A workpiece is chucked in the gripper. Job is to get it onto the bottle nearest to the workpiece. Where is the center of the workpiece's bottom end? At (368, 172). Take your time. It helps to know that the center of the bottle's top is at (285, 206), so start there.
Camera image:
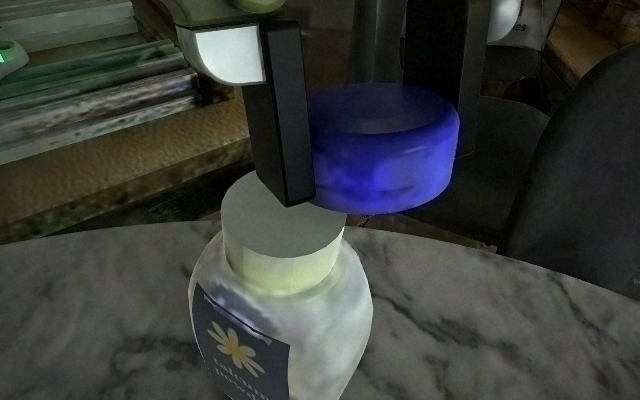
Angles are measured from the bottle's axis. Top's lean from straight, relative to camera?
14° away from the camera.
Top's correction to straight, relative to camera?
14° toward the camera.
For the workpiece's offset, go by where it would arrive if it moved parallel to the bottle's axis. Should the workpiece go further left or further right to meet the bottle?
left
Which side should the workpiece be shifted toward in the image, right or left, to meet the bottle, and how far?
Left, 20.9 mm
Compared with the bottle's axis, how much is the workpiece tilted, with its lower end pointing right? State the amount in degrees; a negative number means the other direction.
10
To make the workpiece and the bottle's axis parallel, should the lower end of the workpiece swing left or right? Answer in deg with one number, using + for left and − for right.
10
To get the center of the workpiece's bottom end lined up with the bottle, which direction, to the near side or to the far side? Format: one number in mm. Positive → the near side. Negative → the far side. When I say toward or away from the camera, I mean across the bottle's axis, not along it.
-2.6
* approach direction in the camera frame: [-0.09, 0.69, 0.72]
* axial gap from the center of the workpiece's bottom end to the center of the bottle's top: 19.9 mm
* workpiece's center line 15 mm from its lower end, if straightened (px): (380, 122)
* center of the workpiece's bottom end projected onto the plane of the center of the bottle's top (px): (356, 223)
